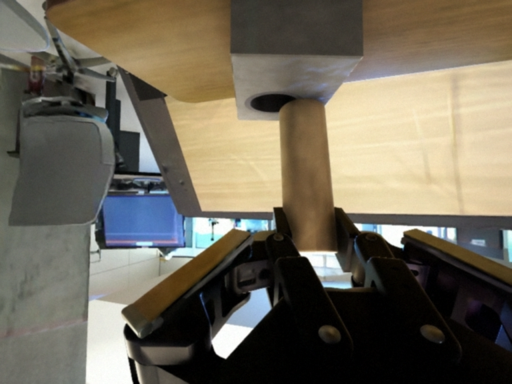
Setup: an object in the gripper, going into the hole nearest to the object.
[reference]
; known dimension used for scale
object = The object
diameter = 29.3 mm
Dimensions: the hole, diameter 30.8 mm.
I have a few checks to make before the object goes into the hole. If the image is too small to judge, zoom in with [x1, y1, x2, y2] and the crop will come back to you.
[150, 70, 420, 340]
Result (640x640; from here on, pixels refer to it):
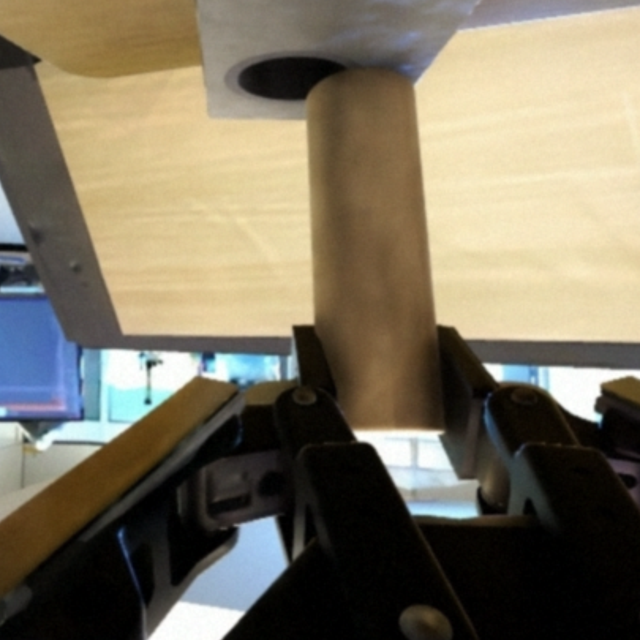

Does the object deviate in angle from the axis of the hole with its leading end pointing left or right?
left

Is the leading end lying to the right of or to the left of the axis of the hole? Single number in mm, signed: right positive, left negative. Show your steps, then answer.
Leading end at (359, 98), hole at (294, 80)
Gap along the axis ≈ 3.3 mm
Pushed straight in, it lands at (359, 86)
Its miss has a component of 64.6 px right
Scale that way ≈ 3.73 px/mm
Offset = 64.6 / 3.73 = 17.3 mm
=> 17.3

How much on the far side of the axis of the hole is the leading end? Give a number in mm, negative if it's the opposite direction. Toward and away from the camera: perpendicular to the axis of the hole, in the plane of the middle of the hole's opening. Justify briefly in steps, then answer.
Leading end at (359, 98), hole at (294, 80)
Gap along the axis ≈ 3.3 mm
Pushed straight in, it lands at (359, 86)
Its miss has a component of 8.7 px to the far side
Scale that way ≈ 1.37 px/mm
Offset = 8.7 / 1.37 = 6.4 mm
=> 6.4

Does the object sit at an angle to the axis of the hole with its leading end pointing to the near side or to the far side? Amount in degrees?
13° to the far side

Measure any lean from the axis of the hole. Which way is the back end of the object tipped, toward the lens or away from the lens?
Toward the lens
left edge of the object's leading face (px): (305, 102)
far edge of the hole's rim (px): (297, 100)
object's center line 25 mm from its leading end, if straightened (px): (360, 188)
